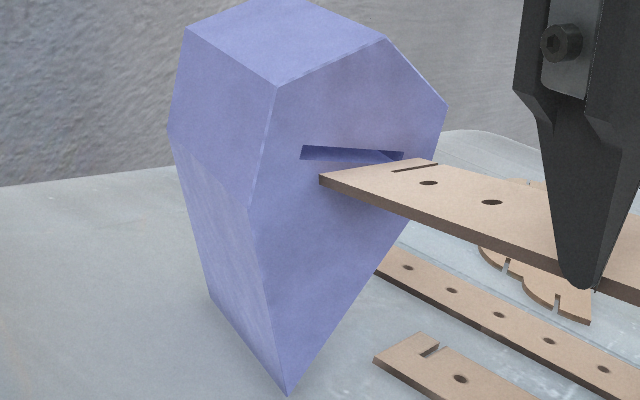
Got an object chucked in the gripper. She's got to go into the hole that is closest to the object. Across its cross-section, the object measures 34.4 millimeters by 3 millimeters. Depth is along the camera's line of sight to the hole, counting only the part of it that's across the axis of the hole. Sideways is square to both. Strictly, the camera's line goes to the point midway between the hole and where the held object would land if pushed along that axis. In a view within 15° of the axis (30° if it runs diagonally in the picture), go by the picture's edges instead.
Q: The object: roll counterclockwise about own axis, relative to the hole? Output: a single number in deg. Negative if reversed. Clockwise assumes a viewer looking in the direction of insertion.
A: 12
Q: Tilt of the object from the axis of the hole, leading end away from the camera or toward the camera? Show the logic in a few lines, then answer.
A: If it were straight, the object would be seen about 42° from end-on
It's seen about 34° from end-on
Its tail end leans 42 - 34 = 8° toward the camera, so its leading end points away from the camera
So: Away
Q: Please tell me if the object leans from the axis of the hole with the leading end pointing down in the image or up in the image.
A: Down
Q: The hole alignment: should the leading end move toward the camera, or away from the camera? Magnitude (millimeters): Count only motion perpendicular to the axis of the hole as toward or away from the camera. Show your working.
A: Leading end at (370, 170), hole at (353, 155)
Gap along the axis ≈ 1.0 mm
Pushed straight in, it lands at (368, 169)
Its miss has a component of 19.8 px away from the camera
Scale that way ≈ 2.62 px/mm
Offset = 19.8 / 2.62 = 7.6 mm
So: Toward, 7.6 mm
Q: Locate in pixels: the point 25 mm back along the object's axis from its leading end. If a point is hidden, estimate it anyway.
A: (421, 186)
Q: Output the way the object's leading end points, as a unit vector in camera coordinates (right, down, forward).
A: [-0.48, -0.20, 0.85]
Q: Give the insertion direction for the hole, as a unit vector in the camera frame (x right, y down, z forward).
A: [-0.50, -0.41, 0.76]
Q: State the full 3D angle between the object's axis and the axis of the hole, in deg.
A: 13 degrees
